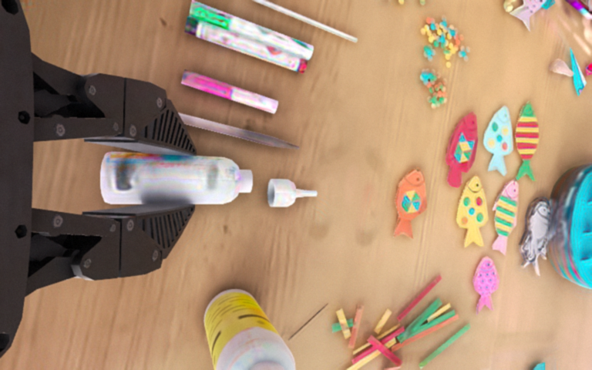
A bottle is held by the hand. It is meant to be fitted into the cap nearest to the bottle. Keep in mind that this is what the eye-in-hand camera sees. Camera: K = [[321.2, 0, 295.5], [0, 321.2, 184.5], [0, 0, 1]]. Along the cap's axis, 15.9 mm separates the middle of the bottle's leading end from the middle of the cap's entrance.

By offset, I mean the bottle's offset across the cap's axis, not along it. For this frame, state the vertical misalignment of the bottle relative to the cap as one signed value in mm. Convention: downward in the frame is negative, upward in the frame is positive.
+7.7 mm
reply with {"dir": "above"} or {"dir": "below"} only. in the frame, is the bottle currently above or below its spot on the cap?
{"dir": "above"}
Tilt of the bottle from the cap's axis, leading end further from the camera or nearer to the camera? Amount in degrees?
0°
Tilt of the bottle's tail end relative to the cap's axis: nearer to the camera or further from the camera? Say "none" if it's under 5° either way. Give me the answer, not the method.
none
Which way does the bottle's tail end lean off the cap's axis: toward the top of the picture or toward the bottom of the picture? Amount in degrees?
0°
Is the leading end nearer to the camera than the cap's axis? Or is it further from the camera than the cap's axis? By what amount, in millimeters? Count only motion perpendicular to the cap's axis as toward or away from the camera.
Unclear from this view: somewhere between 9.0 mm nearer and 1.0 mm further. A closer look or another angle would help.
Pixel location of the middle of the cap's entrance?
[271, 192]
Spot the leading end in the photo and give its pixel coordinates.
[249, 181]
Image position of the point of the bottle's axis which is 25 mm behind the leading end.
[212, 180]
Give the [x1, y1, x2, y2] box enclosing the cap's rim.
[267, 181, 274, 204]
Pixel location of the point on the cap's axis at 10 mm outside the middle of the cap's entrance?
[257, 192]
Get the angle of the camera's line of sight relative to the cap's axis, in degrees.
73°
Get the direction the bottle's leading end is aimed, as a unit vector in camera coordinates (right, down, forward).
[0.93, 0.02, 0.37]
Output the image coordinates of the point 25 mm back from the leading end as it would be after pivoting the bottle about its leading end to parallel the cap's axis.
[212, 180]
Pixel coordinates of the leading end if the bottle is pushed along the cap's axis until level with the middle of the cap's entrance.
[272, 181]
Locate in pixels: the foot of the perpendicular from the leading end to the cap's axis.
[249, 192]
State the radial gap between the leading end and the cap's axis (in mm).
7.9 mm
